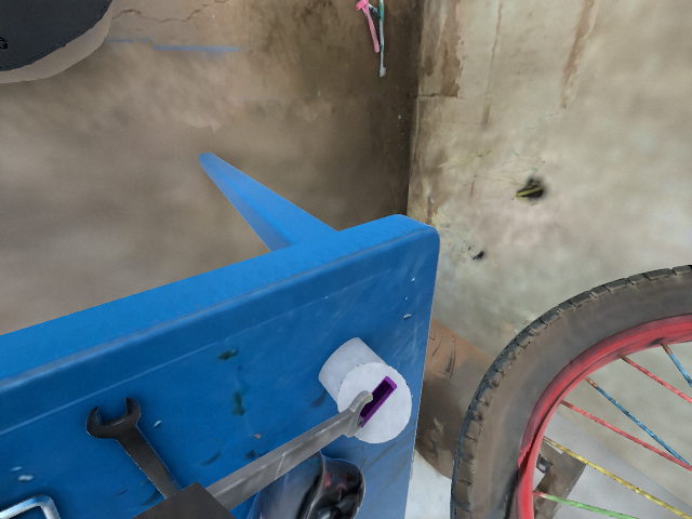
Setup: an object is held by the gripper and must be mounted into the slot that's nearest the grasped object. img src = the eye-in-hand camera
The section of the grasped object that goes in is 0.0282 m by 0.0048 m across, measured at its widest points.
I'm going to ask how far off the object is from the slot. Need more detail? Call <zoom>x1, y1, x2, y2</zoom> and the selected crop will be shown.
<zoom>240, 290, 450, 500</zoom>
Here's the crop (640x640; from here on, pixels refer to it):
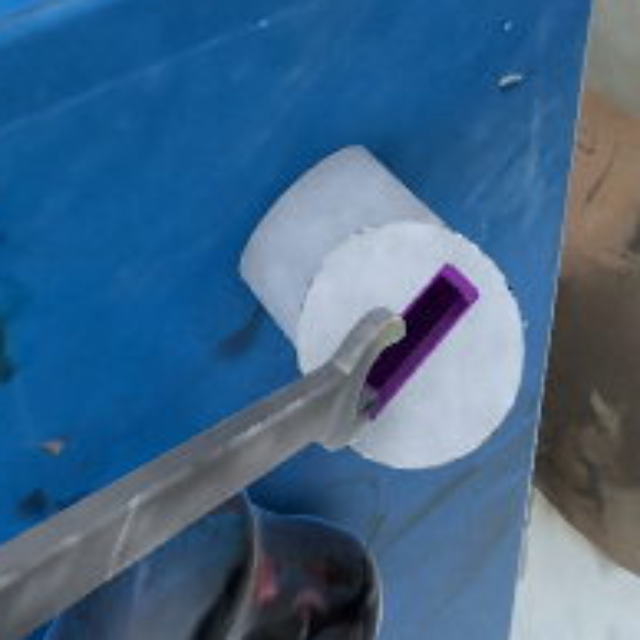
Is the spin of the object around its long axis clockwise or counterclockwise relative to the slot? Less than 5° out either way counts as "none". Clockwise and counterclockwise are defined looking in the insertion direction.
Counterclockwise
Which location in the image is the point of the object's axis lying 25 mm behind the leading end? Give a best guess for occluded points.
(329, 395)
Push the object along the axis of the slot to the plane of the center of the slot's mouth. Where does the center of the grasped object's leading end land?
(384, 351)
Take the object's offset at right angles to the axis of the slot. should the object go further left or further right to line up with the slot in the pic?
further right
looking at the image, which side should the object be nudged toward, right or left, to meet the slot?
right
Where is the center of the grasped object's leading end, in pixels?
(384, 361)
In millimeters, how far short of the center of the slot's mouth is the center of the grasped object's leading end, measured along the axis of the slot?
Hard to tell from nearly end-on: roughly 0 to 26 mm. A look from the side would settle it.
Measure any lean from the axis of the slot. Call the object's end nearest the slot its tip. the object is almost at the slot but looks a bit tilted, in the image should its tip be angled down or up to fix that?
its tip should be angled down.
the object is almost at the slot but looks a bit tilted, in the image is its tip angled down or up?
its tip is angled up.
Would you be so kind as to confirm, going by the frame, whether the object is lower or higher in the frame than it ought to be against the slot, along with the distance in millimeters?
Lower, 2 mm
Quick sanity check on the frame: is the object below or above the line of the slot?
Below
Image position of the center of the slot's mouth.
(409, 340)
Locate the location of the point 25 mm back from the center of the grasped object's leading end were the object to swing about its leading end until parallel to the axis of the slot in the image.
(383, 379)
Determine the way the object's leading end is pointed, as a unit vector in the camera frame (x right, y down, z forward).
[0.47, 0.15, 0.87]
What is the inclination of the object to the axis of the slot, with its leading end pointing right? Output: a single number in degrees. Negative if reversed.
25
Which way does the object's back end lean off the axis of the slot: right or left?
Left
